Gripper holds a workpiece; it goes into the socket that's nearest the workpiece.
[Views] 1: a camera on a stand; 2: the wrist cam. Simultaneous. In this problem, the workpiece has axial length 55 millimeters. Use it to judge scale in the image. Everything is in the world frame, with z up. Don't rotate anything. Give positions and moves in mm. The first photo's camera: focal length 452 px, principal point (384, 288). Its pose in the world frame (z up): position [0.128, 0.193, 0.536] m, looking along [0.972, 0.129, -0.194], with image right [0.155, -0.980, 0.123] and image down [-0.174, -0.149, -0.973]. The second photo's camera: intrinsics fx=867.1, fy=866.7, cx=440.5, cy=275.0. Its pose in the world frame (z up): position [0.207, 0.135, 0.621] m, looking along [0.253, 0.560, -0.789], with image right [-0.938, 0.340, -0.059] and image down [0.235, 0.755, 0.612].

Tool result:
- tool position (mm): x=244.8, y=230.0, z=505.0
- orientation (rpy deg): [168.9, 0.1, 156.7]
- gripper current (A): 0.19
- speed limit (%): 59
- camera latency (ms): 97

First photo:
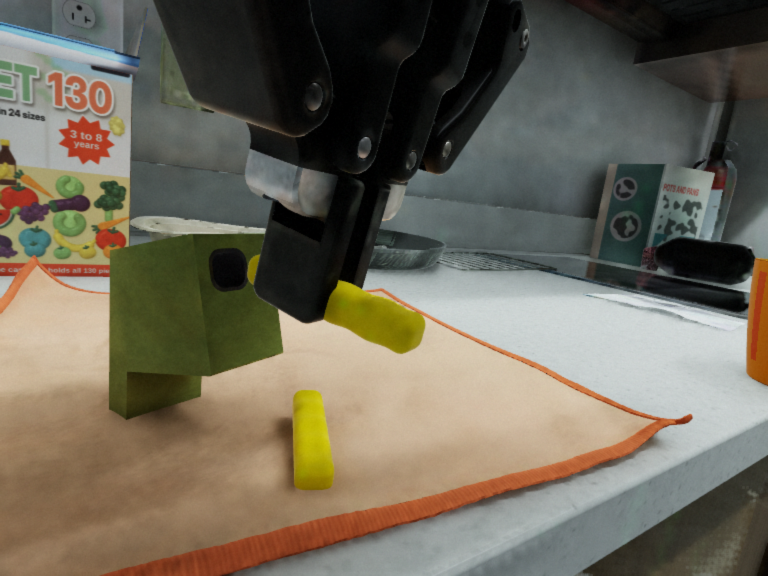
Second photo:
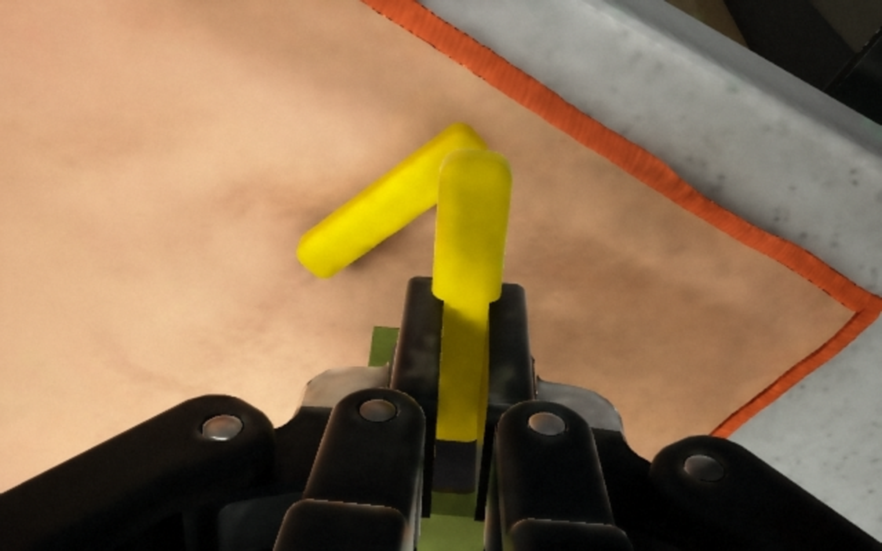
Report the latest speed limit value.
59%
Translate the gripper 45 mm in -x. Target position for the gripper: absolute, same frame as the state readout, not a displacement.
x=199.8, y=230.0, z=505.0
